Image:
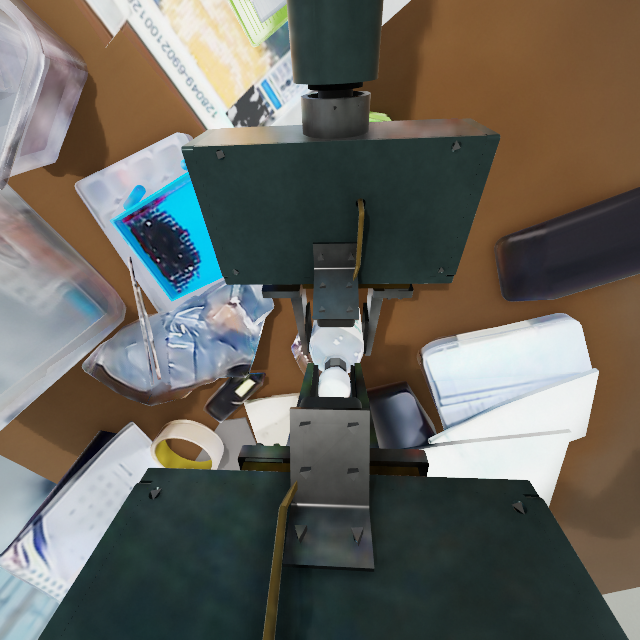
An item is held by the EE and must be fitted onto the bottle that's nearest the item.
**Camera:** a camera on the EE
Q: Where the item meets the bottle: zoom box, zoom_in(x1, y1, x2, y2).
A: zoom_in(290, 340, 390, 440)
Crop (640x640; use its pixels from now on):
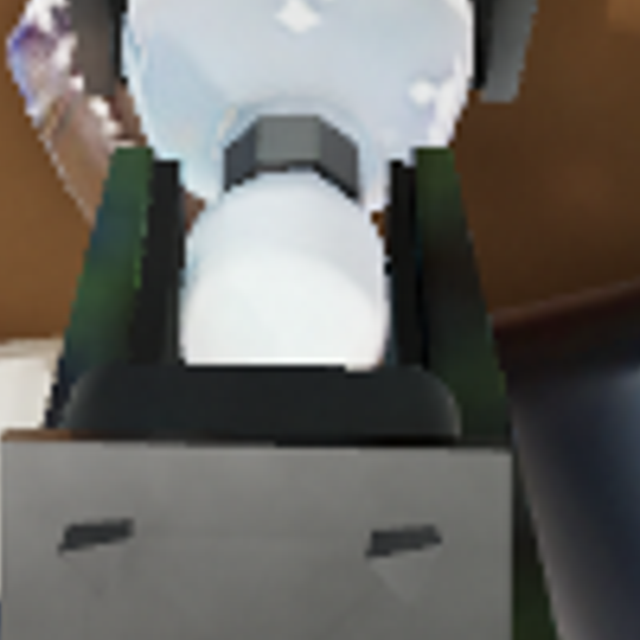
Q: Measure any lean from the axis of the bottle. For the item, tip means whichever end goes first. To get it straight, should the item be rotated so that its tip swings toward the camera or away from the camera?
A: Toward the camera
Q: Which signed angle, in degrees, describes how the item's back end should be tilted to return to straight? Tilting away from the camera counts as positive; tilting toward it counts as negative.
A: +8°
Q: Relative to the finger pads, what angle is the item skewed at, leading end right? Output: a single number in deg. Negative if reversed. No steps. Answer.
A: 0
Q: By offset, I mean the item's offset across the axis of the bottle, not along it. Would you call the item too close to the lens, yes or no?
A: Yes
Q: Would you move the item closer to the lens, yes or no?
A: No
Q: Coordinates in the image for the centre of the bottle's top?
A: [292, 219]
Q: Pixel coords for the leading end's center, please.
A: [284, 266]
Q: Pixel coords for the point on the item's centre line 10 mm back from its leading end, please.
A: [282, 319]
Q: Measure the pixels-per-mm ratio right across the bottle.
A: 8.7
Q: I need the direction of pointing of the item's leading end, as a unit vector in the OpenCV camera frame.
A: [0.07, -0.35, 0.94]
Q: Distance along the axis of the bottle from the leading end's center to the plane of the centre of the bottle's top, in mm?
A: 11.8 mm
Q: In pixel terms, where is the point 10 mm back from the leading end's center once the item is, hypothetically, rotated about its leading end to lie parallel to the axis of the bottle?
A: [282, 330]
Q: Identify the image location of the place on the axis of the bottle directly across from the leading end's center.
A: [290, 288]
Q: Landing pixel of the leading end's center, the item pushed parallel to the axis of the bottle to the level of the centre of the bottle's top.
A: [286, 198]
